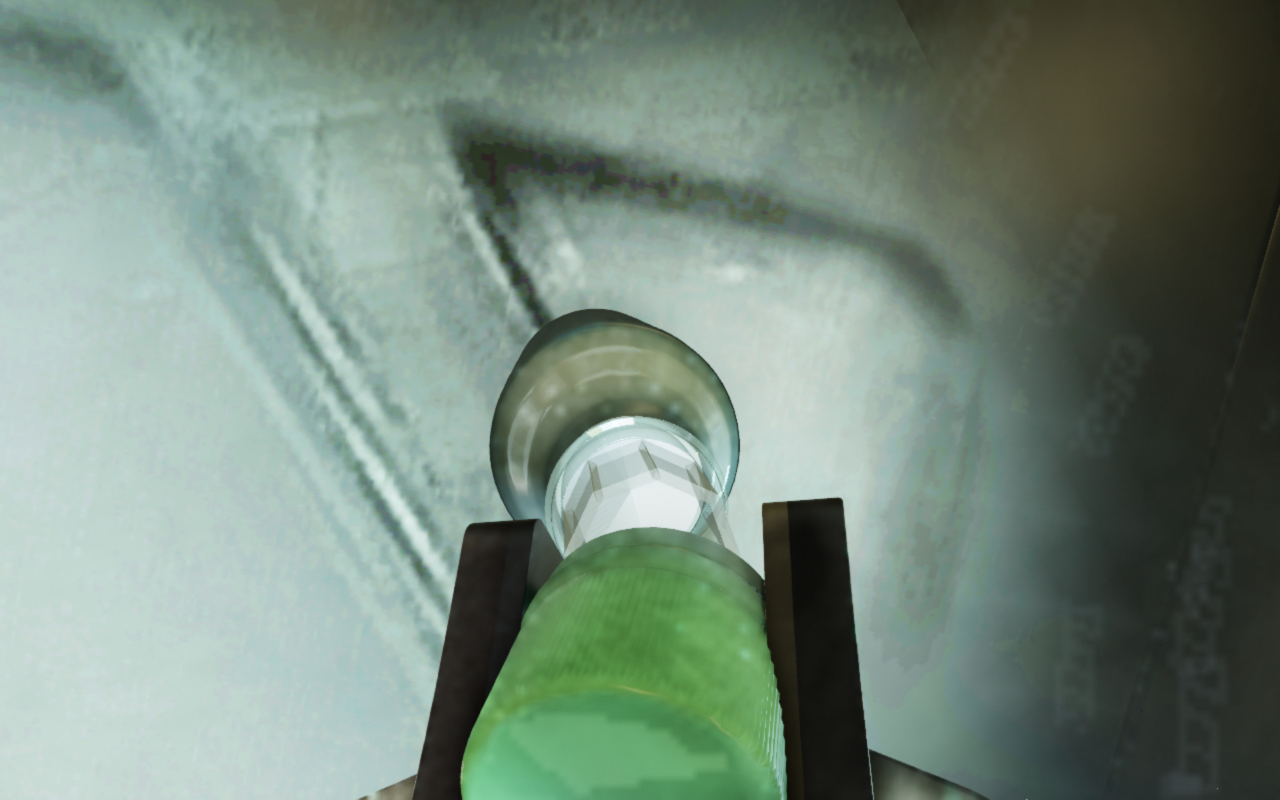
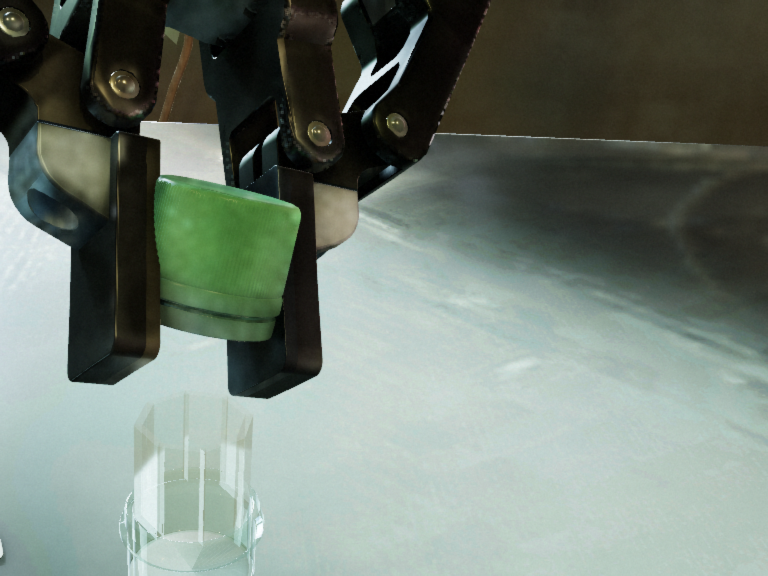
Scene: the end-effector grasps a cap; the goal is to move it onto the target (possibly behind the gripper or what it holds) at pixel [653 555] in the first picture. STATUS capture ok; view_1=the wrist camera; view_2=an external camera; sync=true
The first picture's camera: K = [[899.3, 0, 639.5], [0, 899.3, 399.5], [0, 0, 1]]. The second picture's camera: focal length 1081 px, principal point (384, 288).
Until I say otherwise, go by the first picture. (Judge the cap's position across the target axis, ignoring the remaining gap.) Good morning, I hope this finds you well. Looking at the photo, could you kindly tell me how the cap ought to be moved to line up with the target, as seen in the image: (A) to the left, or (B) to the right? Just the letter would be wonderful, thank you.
B
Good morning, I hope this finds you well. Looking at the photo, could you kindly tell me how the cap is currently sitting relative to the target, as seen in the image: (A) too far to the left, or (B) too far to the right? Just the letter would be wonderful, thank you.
A
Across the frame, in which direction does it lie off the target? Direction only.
left
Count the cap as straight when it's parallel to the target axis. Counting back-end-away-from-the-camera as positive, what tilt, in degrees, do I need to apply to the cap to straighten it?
-8 degrees
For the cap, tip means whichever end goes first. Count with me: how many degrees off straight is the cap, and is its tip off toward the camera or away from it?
8 degrees, toward the camera.
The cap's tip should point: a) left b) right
a
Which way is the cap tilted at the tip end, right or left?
Right
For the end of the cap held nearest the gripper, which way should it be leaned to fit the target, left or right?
right
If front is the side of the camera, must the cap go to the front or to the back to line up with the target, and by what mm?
To the front, 2.4 mm.
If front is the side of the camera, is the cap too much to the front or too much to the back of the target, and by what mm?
Too much to the back, 2.4 mm.
